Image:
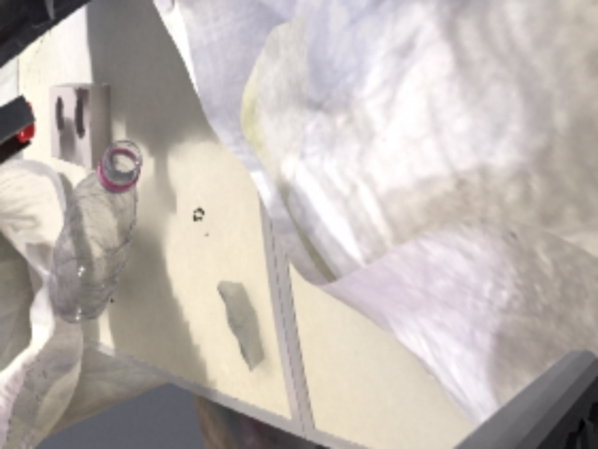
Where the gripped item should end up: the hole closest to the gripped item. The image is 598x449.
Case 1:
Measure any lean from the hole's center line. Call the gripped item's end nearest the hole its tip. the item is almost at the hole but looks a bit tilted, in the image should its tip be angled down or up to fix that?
its tip should be angled down.
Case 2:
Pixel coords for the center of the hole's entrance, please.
(60, 115)
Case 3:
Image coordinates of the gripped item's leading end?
(31, 119)
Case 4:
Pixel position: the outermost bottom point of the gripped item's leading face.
(33, 137)
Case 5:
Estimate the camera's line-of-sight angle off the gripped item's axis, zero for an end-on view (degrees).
78°
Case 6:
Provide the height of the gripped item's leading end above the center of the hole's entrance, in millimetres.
26.4 mm
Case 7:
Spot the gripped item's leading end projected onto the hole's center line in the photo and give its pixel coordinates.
(31, 121)
